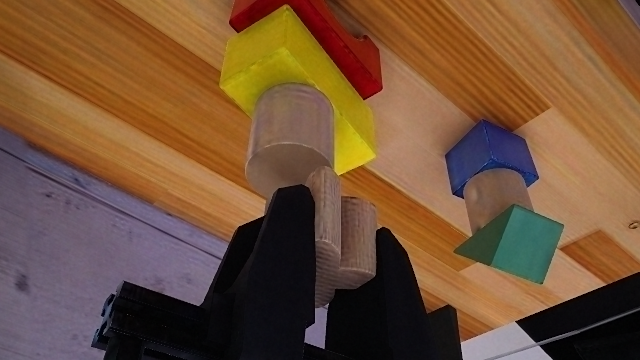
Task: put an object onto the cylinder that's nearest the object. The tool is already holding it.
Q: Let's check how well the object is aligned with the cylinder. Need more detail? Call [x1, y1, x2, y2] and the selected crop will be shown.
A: [210, 70, 470, 330]
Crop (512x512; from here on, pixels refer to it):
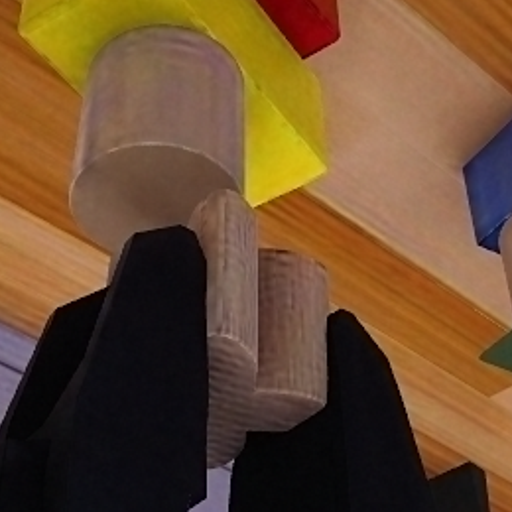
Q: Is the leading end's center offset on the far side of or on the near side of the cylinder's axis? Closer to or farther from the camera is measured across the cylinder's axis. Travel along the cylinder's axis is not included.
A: near side
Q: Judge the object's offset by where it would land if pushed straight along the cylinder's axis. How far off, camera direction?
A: 5 mm too close to the camera.
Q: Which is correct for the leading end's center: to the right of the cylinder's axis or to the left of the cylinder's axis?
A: right
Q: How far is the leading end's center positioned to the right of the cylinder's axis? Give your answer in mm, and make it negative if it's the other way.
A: 10
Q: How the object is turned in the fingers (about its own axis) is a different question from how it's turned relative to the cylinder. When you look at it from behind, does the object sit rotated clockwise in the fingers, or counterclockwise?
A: clockwise
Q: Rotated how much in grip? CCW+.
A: -11°
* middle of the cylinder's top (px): (156, 207)
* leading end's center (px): (218, 266)
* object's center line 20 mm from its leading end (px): (214, 380)
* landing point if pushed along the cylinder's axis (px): (219, 190)
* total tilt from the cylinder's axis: 1°
